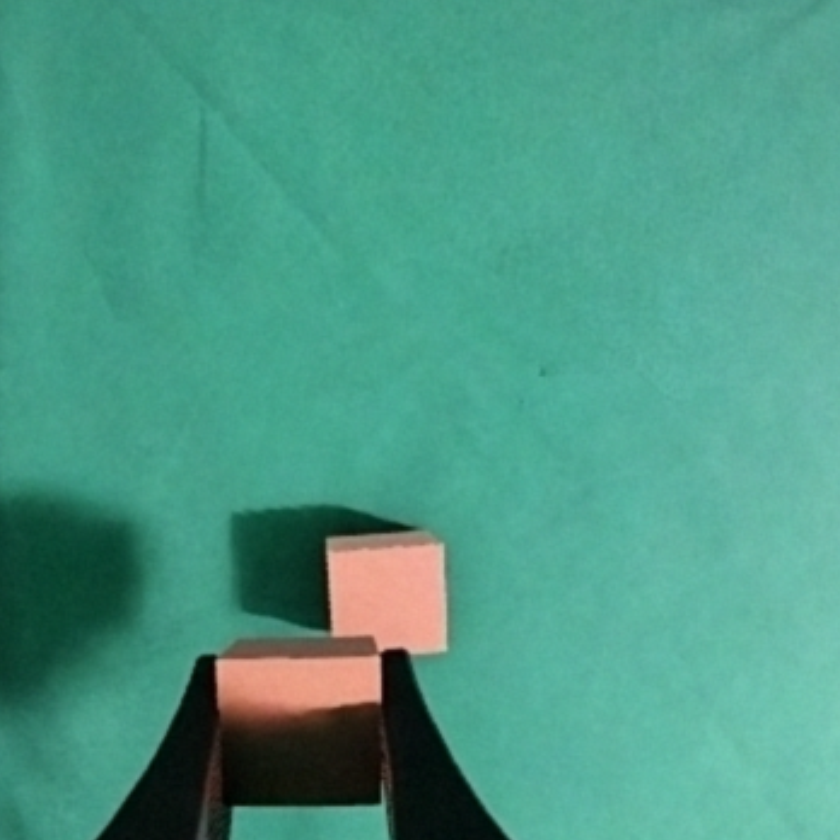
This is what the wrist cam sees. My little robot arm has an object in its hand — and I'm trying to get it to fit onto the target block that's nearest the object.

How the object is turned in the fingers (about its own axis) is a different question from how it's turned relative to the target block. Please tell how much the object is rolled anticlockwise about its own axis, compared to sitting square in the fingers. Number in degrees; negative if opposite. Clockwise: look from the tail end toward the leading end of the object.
-1
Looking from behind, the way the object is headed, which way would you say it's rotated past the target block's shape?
Clockwise.
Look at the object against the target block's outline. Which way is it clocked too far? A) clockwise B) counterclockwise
A
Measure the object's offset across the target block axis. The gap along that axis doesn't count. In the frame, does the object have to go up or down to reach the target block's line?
It has to go up in the frame.
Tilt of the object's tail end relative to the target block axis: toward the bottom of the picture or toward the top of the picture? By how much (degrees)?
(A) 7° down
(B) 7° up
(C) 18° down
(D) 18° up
B
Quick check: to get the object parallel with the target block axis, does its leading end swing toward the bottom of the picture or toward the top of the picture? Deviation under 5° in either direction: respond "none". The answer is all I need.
up
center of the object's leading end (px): [307, 701]
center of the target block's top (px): [388, 602]
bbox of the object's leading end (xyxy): [237, 635, 376, 763]
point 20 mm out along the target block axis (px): [395, 620]
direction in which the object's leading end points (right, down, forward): [0.07, 0.09, 0.99]
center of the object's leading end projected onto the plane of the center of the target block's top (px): [309, 659]
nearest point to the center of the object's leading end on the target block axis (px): [401, 634]
